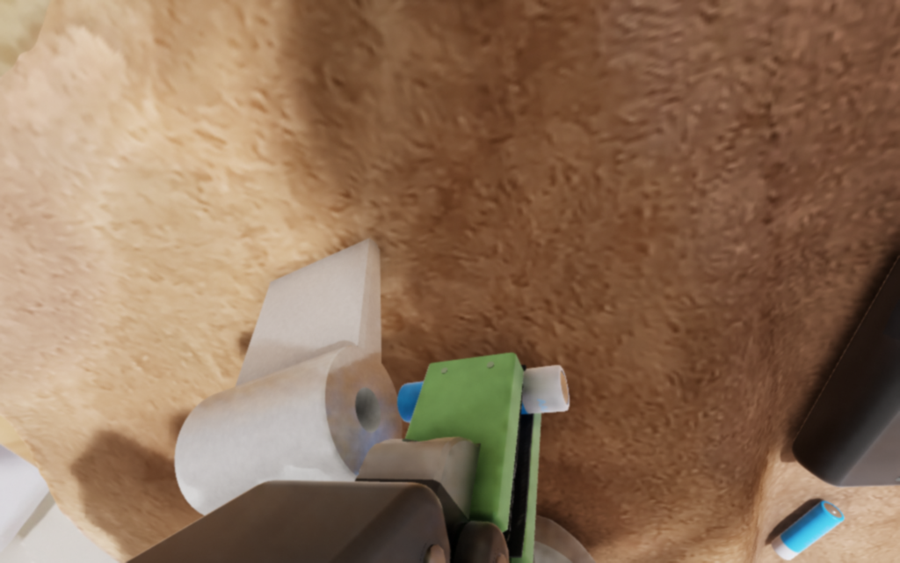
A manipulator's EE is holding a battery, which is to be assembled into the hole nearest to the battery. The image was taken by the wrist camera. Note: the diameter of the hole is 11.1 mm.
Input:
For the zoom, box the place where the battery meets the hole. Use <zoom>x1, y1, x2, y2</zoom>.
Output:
<zoom>340, 370, 440, 470</zoom>
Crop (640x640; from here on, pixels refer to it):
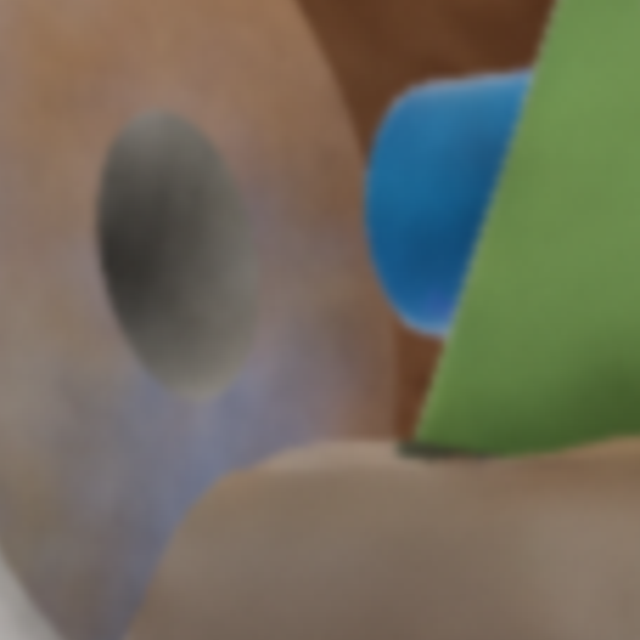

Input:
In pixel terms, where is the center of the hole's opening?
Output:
[181, 251]

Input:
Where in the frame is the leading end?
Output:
[404, 211]

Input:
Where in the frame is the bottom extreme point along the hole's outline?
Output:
[214, 397]

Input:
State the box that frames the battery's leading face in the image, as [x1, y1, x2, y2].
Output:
[338, 90, 465, 336]

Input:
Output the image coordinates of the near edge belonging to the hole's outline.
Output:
[102, 274]

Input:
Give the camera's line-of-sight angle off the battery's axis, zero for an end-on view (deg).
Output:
57 degrees

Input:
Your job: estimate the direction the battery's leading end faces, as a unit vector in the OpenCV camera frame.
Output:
[-0.89, 0.21, 0.40]

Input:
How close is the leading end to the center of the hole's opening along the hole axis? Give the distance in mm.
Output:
3.7 mm

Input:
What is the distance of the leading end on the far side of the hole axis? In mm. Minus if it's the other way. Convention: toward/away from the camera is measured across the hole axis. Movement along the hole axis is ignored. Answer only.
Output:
12.0

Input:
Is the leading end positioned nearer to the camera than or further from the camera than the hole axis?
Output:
further

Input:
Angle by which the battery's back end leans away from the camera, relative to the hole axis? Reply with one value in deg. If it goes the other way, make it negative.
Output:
-6

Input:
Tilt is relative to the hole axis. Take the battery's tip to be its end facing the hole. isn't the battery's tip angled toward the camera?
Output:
no

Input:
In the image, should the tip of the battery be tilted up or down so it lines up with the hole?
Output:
down

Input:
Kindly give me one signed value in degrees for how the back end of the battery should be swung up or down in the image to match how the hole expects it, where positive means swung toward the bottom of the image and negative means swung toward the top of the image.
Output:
-9°

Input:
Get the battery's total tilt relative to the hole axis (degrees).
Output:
11 degrees
